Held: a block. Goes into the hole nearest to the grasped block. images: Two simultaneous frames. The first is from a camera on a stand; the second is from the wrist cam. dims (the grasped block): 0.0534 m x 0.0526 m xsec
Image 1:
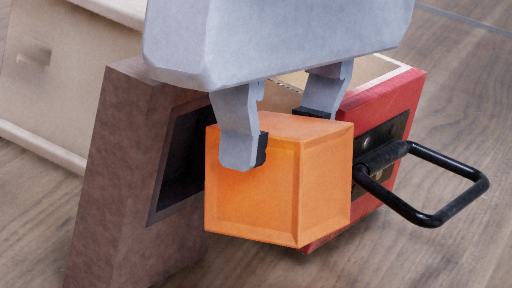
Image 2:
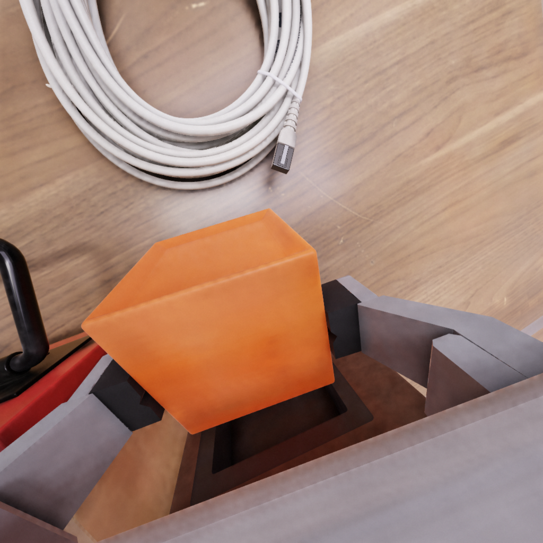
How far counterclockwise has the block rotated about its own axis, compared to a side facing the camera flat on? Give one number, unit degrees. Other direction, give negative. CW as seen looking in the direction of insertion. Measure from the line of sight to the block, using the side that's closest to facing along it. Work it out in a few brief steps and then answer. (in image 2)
Across its leading end, its midline runs from [199, 368] to [309, 330]
Square to the camera, that would run from [199, 378] to [304, 323]
So it's rolled about 11° clockwise
Final answer: -11
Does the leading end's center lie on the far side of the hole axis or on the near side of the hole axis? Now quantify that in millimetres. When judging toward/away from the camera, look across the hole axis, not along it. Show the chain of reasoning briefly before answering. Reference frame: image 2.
Image 2: leading end at [255, 349], hole at [269, 386]
Image 1: leading end at [232, 168], hole at [195, 153]
Let g be the gap along the axis, d the offset away from image 2's camera, and s the offset to the right in image 2
s ≈ 0.1 mm
In image 2 it looks 16.3 mm out along the axis: 0.74 g + 0.68 d = 16.3
In image 1 it looks -0.8 mm across the axis (down is positive): 0.84 d + 0.54 s = -0.8
Solving: g = 23.0 mm, d = -1.0 mm
Final answer: near side, 1.0 mm
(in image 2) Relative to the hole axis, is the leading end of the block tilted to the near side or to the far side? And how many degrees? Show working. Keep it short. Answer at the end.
If it were straight, the block would be seen about 57° from end-on
It's seen about 42° from end-on
Its tail end leans 57 - 42 = 15° to the near side, so its leading end points to the far side
Final answer: far side, 15 degrees
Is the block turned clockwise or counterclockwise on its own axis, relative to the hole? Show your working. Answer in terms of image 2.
Across its leading end, its midline runs from [199, 368] to [309, 330]
Matched to the hole, that would run from [199, 371] to [307, 328]
So it's rolled about 3° clockwise
Final answer: clockwise
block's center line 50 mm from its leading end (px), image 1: [320, 183]
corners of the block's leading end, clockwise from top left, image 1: [204, 126], [261, 110], [258, 208], [203, 230]
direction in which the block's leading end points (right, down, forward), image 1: [-0.86, -0.13, 0.50]
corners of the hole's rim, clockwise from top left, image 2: [220, 371], [302, 337], [348, 410], [211, 475]
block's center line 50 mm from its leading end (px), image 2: [214, 255]
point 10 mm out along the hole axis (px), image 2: [263, 370]
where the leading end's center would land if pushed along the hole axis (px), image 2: [270, 387]
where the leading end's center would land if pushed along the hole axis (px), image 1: [195, 151]
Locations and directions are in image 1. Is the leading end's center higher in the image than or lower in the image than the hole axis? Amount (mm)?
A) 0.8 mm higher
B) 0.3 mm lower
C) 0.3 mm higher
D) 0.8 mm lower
A
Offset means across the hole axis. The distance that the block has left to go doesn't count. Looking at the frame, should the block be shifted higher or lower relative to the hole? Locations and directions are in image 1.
Lower
